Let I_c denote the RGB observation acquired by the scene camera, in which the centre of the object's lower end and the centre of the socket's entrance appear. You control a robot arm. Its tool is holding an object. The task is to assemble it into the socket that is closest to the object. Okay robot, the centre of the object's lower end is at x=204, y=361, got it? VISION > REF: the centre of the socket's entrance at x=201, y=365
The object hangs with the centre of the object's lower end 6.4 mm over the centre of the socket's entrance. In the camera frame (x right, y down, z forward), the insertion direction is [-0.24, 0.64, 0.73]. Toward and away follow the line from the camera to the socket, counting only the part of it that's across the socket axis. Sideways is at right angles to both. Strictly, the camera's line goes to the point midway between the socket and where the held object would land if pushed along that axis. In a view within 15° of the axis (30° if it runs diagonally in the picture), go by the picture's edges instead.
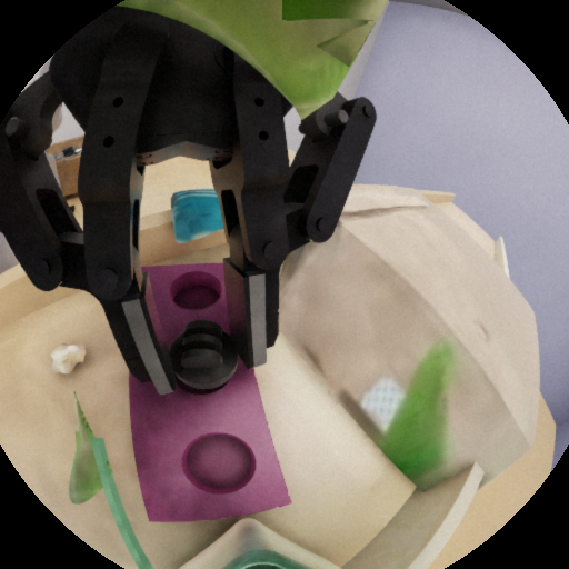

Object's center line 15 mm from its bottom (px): x=202, y=345
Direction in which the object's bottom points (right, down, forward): [-0.23, 0.69, 0.69]
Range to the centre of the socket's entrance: 10.6 cm
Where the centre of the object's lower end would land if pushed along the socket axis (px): x=205, y=366
